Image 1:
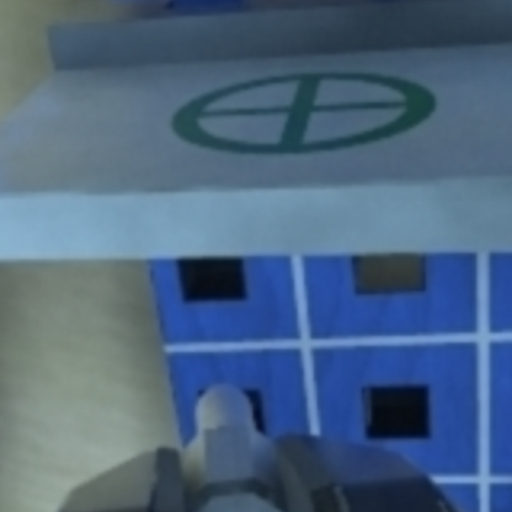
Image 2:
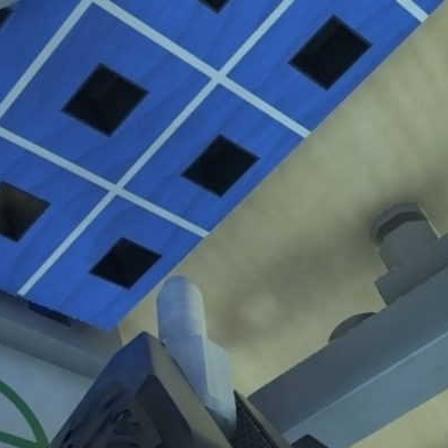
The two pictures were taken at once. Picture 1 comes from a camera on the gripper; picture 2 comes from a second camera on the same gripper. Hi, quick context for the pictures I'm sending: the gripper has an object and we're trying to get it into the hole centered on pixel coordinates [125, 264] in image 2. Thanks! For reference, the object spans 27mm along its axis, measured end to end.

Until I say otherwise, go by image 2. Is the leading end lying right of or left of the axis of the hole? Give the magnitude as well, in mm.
Right, 6 mm
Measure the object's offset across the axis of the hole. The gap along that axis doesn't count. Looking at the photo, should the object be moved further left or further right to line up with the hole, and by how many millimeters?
Further left, 6 mm
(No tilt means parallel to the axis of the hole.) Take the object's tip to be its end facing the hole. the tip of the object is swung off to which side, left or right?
right
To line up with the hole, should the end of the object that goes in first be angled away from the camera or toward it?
toward
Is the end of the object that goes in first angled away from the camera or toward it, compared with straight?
away
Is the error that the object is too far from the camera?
No
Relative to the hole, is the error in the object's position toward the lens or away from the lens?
Toward the lens
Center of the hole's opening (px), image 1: [211, 271]
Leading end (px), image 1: [222, 397]
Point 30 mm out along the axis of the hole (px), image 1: [161, 399]
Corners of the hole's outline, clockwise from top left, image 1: [176, 244], [237, 240], [245, 297], [185, 300]
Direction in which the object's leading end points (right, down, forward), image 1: [-0.01, -0.46, 0.89]
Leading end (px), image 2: [178, 285]
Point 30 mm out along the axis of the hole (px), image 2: [173, 417]
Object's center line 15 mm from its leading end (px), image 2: [184, 361]
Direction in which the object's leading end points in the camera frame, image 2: [-0.03, -0.68, 0.73]
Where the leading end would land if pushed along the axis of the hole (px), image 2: [153, 216]
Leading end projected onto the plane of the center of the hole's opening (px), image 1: [240, 337]
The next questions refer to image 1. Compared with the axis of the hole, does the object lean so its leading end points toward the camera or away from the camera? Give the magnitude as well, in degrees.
Away, 8 degrees
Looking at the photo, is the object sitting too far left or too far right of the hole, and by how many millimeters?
Too far right, 6 mm
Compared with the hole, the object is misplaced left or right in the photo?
Right
